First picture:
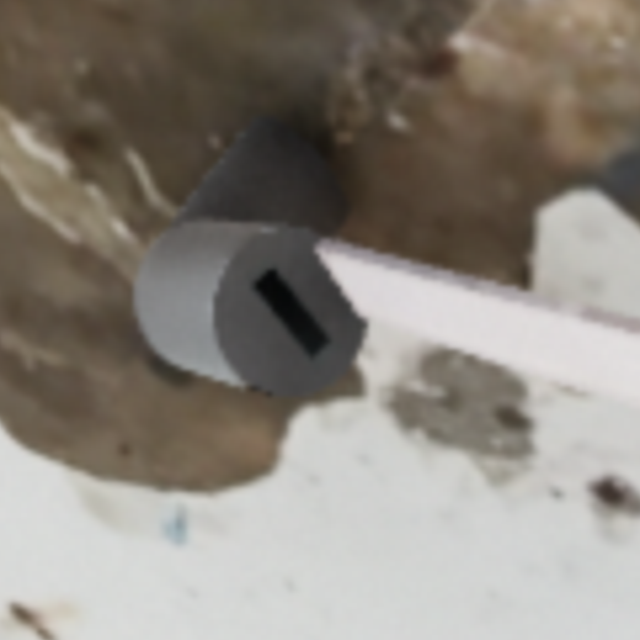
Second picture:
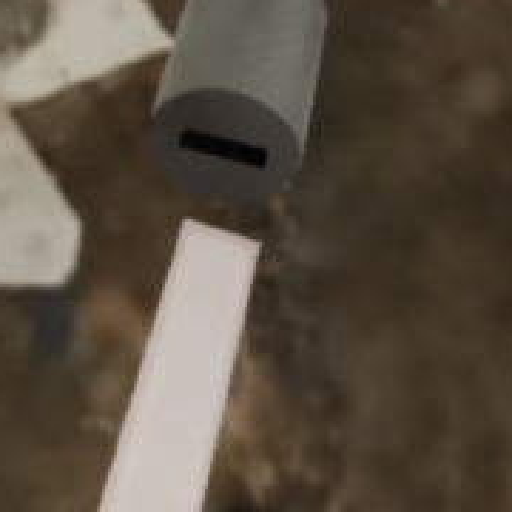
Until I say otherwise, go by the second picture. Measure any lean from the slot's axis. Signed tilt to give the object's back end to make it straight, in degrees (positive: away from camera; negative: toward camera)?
+3.7°
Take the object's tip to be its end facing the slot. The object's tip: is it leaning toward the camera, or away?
away
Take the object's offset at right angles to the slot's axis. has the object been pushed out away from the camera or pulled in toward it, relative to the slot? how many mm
pushed out away from the camera, 7 mm
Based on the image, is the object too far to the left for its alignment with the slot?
No
